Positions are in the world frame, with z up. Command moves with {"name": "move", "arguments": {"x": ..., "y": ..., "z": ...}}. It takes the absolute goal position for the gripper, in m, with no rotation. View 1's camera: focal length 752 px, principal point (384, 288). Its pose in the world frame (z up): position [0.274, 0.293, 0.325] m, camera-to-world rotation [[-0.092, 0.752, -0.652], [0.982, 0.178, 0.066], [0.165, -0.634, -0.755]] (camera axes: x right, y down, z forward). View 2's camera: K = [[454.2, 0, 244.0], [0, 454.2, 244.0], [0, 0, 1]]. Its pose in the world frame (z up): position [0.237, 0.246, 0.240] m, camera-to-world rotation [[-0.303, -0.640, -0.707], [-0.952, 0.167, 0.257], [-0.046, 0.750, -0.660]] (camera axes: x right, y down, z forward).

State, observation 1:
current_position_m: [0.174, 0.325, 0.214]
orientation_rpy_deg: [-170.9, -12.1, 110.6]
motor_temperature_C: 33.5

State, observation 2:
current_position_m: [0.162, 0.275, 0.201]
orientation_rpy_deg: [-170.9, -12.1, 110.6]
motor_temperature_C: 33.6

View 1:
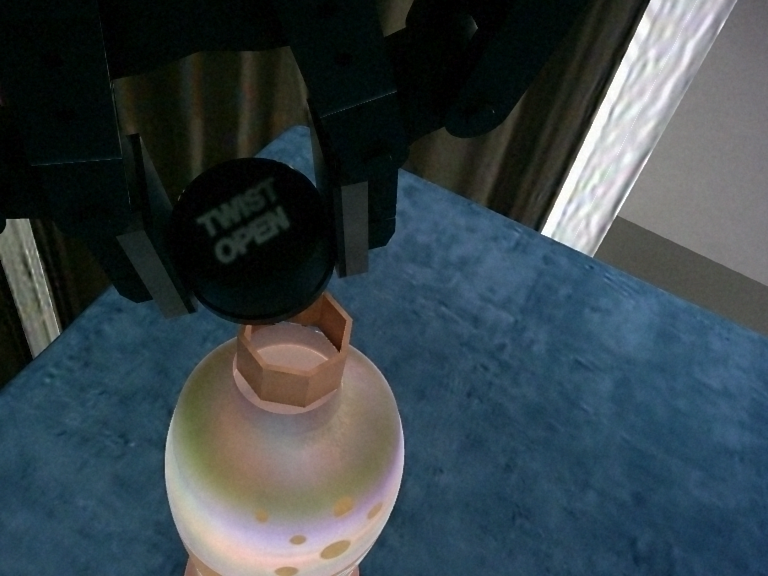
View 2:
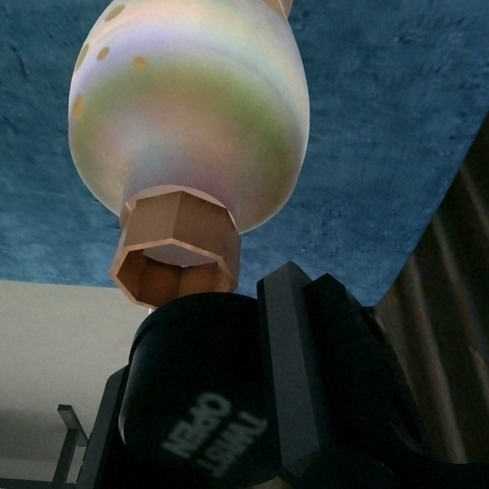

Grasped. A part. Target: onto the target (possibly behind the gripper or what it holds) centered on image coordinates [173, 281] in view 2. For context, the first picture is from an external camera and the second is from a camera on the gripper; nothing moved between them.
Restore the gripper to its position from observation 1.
{"name": "move", "arguments": {"x": 0.174, "y": 0.325, "z": 0.214}}

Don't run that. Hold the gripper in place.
{"name": "move", "arguments": {"x": 0.162, "y": 0.275, "z": 0.201}}
